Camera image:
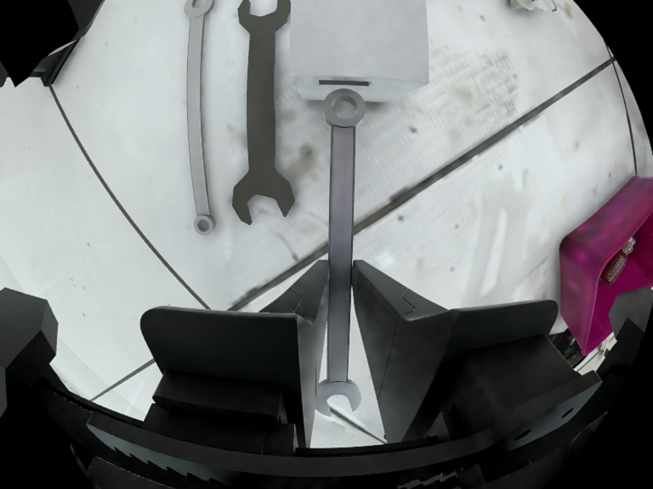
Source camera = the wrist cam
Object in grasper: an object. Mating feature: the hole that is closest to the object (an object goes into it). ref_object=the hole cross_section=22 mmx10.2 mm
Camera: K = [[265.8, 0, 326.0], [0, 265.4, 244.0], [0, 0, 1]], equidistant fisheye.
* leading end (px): (344, 91)
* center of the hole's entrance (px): (344, 82)
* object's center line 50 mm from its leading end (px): (343, 206)
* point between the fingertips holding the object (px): (337, 271)
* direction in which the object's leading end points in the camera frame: [0.01, -0.99, -0.12]
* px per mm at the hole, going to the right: 2.4
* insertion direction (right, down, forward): [0.00, -0.92, -0.39]
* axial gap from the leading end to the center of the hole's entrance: 3.9 mm
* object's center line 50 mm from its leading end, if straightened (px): (342, 202)
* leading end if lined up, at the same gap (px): (344, 91)
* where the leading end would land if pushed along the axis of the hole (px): (344, 82)
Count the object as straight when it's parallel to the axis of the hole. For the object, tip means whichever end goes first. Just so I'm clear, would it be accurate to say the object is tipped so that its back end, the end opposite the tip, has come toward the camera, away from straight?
Yes
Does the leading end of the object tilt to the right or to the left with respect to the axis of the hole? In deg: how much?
left, 1 degree
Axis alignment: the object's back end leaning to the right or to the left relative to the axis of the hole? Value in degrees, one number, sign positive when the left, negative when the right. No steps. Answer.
-1
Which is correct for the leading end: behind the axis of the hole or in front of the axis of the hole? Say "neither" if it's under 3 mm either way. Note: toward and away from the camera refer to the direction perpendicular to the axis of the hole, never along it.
neither
